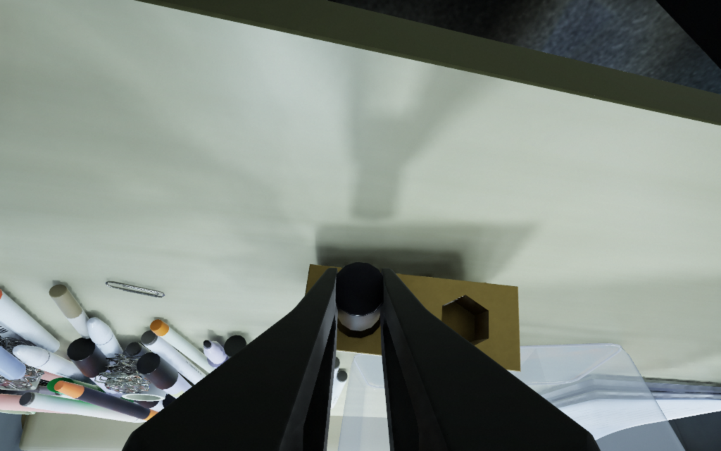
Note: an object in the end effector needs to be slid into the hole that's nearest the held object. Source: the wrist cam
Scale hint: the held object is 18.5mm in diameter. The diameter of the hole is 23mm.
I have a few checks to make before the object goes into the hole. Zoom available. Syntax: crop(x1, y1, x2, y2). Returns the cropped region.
crop(340, 260, 440, 360)
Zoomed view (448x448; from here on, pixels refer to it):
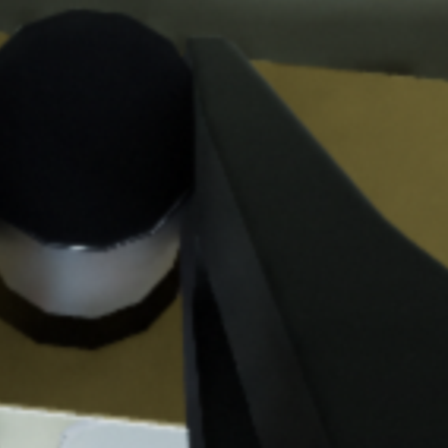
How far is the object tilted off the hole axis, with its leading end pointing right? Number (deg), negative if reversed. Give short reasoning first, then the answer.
Leading end at (82, 211)
30 mm back along its center line: (85, 158)
If it were straight, that would be at (81, 160)
The difference has a component of 4.0 px right
At about 13.87 px/mm, that's 4.0 / 13.87 = 0.3 mm
Its back end leans asin(0.3 / 30) = 1° that way, so its leading end points left
=> -1
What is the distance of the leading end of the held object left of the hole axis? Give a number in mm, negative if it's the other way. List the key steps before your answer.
Leading end at (82, 211), hole at (79, 222)
Gap along the axis ≈ 8.3 mm
Pushed straight in, it lands at (82, 222)
Its miss has a component of 3.2 px right
Scale that way ≈ 10.66 px/mm
Offset = 3.2 / 10.66 = 0.3 mm
=> -0.3
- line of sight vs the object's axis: 7°
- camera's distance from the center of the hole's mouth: 16.0 cm
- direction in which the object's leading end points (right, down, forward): [-0.01, 0.33, 0.94]
